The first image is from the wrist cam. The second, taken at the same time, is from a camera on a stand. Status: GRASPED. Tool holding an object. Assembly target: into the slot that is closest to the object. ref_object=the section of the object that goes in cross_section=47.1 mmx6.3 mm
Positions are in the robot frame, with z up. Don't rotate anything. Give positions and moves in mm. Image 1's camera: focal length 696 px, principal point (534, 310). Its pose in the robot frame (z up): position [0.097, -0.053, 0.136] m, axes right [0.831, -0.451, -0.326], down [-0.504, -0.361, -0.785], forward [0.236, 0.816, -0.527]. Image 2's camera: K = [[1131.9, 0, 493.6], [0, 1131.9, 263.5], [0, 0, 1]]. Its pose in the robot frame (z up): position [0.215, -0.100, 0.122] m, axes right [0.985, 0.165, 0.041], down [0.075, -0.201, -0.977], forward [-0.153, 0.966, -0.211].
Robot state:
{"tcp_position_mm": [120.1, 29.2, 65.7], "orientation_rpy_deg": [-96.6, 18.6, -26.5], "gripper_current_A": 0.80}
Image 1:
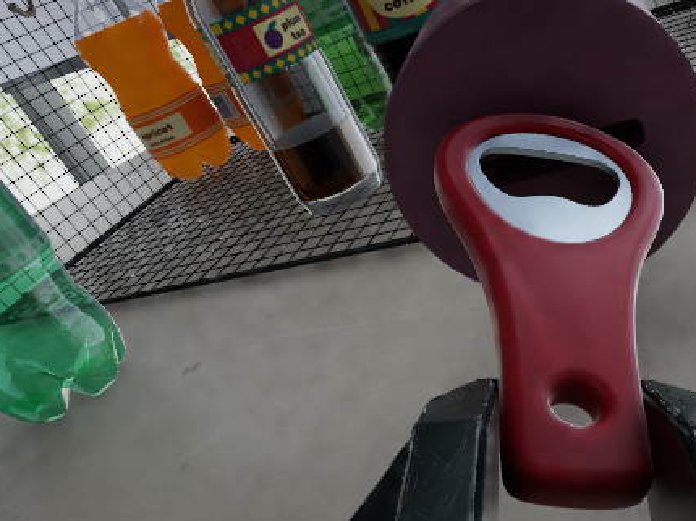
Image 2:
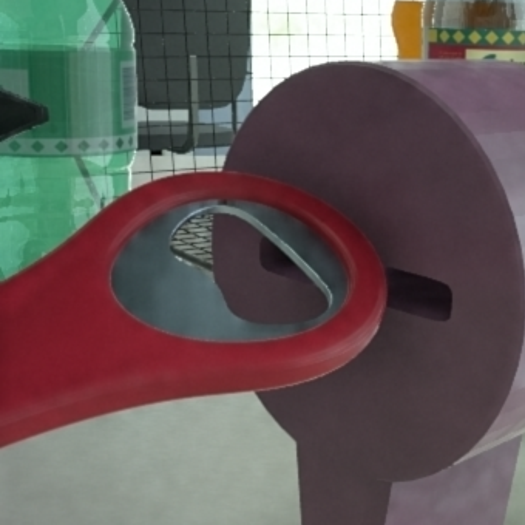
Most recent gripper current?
0.80 A
